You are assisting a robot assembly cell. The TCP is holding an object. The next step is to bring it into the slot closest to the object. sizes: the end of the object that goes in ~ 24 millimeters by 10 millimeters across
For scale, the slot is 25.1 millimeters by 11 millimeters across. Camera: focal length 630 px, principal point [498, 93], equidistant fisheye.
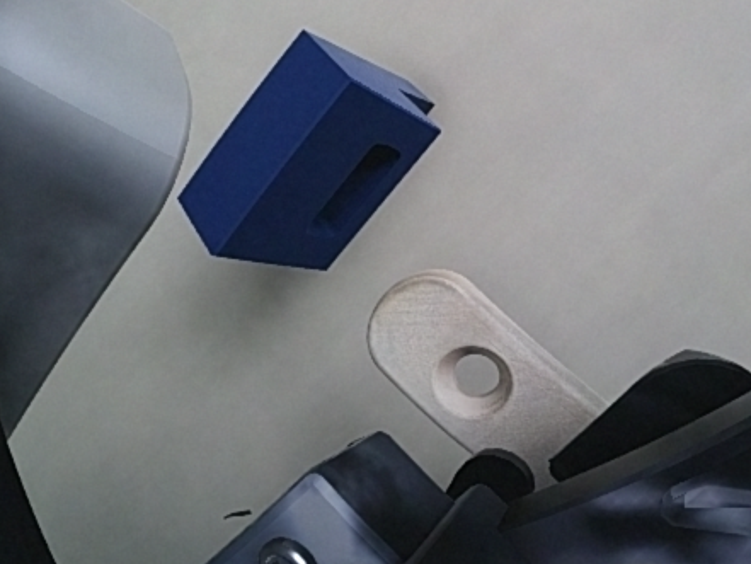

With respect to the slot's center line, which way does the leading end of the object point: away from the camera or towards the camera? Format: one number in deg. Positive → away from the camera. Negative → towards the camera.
-18

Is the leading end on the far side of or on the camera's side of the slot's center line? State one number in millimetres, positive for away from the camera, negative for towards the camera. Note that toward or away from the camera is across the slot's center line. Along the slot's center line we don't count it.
0.7

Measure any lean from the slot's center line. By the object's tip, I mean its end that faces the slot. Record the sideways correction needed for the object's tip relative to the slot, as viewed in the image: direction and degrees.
Right, 3°

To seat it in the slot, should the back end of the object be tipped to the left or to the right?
left
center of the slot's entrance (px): [353, 193]
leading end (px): [388, 290]
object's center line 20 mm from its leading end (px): [464, 362]
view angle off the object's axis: 85°
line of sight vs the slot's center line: 59°
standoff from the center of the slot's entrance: 20.9 mm
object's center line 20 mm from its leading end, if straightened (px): [457, 366]
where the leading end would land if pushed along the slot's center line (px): [327, 217]
